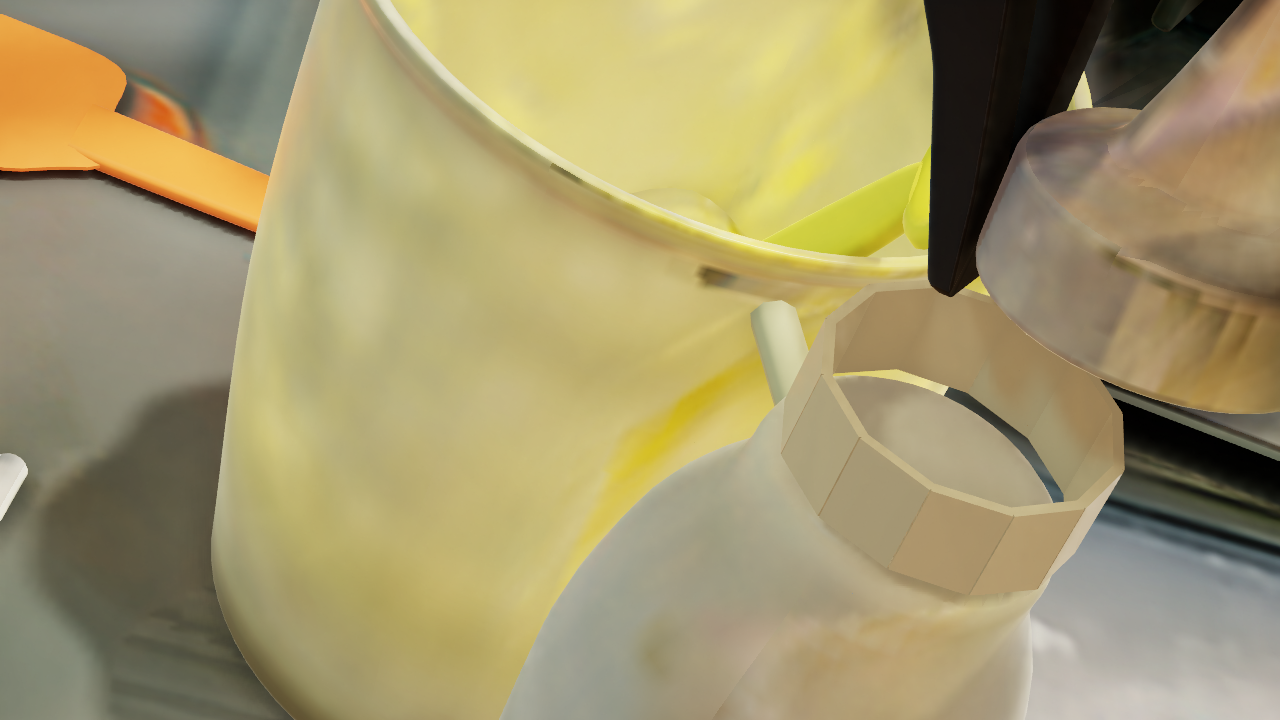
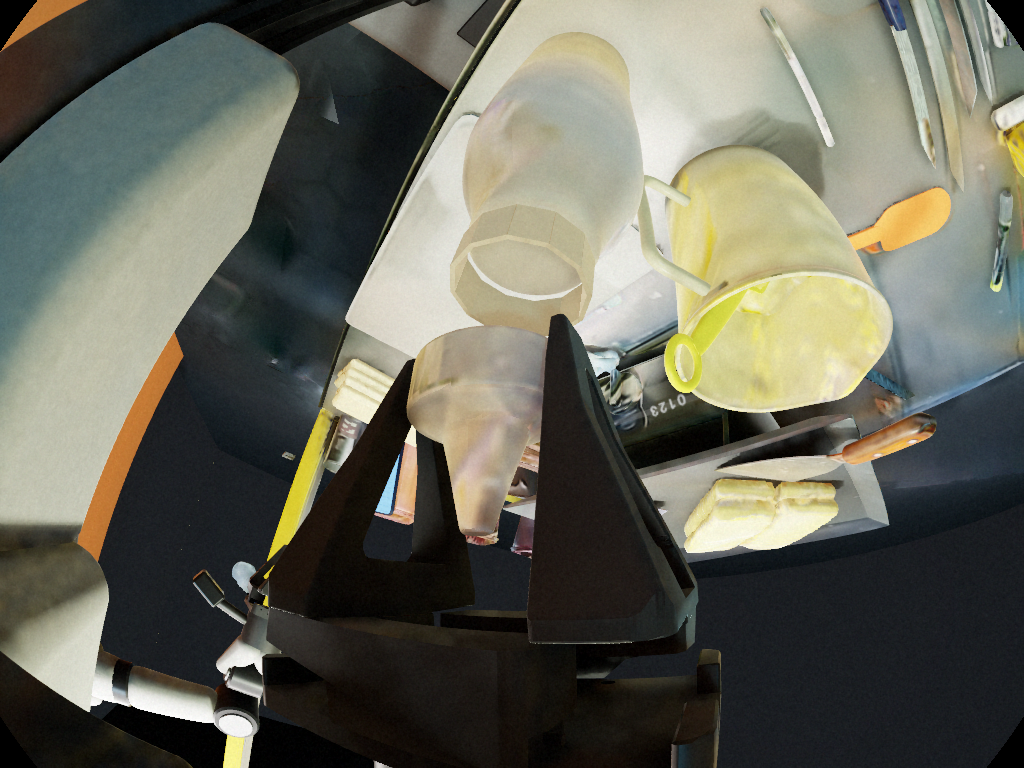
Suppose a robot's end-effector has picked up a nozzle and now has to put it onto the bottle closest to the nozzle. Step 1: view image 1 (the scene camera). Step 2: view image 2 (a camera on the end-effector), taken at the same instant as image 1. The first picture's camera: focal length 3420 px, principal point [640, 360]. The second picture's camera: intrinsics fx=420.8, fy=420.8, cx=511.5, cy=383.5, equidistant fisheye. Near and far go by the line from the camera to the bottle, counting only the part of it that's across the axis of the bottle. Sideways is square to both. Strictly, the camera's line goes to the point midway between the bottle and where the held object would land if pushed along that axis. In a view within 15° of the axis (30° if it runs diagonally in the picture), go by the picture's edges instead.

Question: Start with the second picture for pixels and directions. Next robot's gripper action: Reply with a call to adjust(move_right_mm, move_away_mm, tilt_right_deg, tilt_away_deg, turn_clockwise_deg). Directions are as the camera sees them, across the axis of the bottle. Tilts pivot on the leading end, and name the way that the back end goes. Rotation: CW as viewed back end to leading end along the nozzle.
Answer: adjust(1.8, -17.5, -10, 2, 0)
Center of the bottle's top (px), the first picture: [974, 394]
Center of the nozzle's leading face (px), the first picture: [1153, 314]
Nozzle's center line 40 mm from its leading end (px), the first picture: [1266, 18]
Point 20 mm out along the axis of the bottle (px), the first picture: [1041, 272]
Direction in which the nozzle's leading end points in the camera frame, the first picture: [-0.23, 0.81, 0.53]
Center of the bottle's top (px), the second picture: [518, 292]
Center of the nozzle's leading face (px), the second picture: [492, 369]
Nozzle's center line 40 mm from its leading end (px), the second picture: [486, 509]
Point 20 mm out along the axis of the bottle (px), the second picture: [503, 351]
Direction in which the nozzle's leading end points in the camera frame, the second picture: [0.01, -0.85, 0.52]
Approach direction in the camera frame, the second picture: [0.19, -0.84, 0.51]
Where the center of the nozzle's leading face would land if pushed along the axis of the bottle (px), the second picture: [502, 329]
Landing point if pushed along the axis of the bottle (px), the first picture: [1102, 401]
